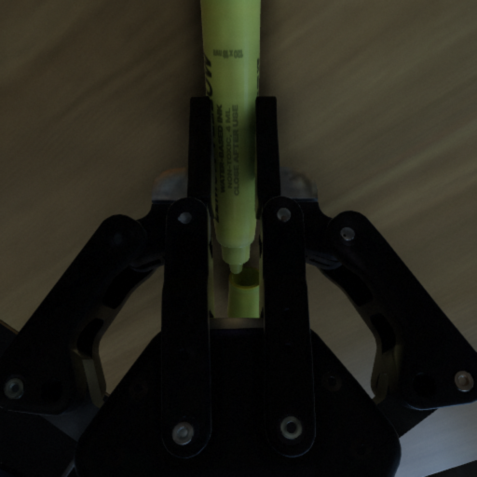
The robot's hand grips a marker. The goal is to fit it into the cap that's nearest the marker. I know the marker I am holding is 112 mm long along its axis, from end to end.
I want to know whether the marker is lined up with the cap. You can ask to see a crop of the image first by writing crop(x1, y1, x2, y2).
crop(200, 210, 300, 310)
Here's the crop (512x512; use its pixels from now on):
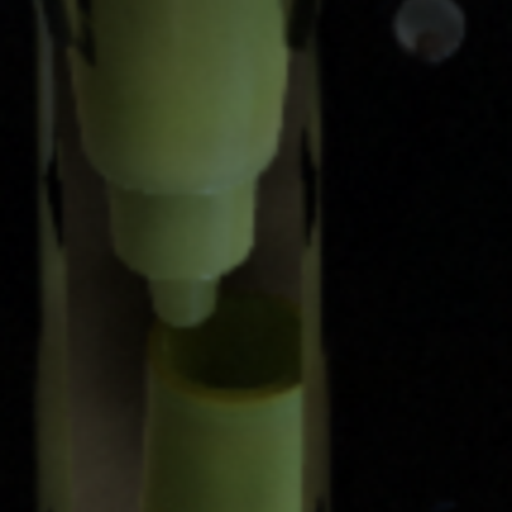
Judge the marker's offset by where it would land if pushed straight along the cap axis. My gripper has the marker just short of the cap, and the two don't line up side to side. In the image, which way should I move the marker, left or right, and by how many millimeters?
Right, 4.5 mm
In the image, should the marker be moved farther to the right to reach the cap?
Yes
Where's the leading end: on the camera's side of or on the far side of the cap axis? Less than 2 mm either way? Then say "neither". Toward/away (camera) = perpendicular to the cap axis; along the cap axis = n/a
neither
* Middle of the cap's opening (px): [236, 342]
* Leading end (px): [184, 325]
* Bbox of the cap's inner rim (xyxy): [163, 297, 309, 389]
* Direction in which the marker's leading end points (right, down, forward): [0.01, 0.84, 0.55]
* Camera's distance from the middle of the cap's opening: 18.3 cm
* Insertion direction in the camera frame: [0.02, 0.83, 0.56]
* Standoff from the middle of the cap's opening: 2.1 mm
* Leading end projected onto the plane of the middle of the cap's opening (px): [185, 344]
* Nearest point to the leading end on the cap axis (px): [236, 323]
